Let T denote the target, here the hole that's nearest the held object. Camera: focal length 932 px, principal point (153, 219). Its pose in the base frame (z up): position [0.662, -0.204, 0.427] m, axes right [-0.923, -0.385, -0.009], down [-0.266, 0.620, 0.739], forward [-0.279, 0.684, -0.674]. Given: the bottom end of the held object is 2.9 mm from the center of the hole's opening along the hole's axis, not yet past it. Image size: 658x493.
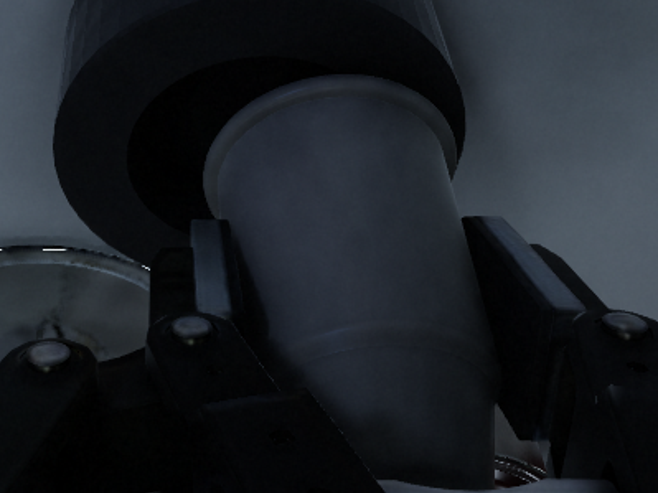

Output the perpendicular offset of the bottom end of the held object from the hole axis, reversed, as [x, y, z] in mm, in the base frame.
[11.4, 6.2, 0.0]

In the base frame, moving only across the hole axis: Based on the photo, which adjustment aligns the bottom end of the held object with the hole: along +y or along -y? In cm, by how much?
0.62 cm +y

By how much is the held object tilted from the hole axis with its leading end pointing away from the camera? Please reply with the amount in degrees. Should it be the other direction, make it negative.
0

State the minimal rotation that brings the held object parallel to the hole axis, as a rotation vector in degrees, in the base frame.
[-1, 0, 0]

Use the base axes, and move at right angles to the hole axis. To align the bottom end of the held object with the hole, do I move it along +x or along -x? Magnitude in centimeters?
1.14 cm +x
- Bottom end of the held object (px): (326, 166)
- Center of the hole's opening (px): (256, 160)
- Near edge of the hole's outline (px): (239, 58)
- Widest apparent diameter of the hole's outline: 262 px
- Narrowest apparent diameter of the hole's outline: 188 px
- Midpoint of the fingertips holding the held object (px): (336, 263)
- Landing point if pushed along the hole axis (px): (324, 156)
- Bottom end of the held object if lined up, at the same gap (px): (257, 171)
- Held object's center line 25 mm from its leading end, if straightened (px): (343, 269)
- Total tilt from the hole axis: 1 degree
